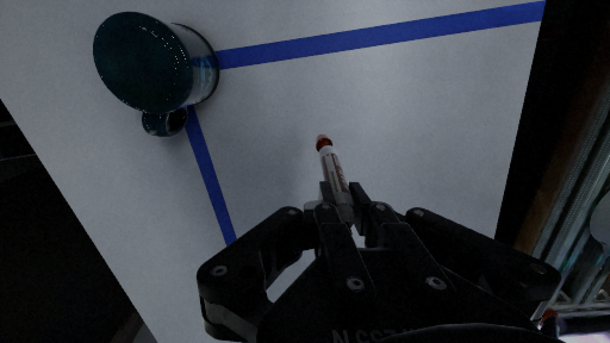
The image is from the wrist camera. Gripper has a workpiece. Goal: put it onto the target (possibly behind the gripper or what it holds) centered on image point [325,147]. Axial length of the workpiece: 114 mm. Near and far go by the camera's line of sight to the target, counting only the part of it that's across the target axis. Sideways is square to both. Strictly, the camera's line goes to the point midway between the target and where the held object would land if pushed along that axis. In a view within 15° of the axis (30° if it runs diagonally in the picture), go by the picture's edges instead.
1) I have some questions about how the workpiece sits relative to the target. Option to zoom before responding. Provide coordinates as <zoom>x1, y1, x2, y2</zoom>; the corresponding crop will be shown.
<zoom>270, 100, 390, 220</zoom>
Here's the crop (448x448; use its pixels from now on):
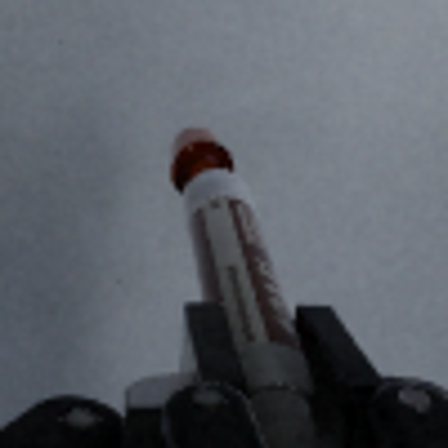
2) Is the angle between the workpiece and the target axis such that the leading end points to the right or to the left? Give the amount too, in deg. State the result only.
Right, 3°
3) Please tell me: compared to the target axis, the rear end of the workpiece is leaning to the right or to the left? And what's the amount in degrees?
Left, 3°
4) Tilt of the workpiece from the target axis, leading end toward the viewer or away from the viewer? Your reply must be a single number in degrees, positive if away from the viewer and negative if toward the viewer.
-5
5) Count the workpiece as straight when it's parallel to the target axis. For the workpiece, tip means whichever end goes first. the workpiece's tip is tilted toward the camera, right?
yes
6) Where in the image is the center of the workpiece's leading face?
(215, 199)
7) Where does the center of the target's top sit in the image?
(205, 176)
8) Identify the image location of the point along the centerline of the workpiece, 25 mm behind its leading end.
(227, 242)
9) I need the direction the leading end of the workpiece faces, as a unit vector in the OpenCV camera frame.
[-0.03, -0.49, 0.87]
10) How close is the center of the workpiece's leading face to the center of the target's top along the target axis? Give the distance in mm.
Unclear at this size: probably 3 to 29 mm. A closer look would help.
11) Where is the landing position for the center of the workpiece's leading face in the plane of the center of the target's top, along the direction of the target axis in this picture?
(206, 175)
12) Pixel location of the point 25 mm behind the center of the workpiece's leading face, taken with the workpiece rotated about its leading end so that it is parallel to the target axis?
(228, 233)
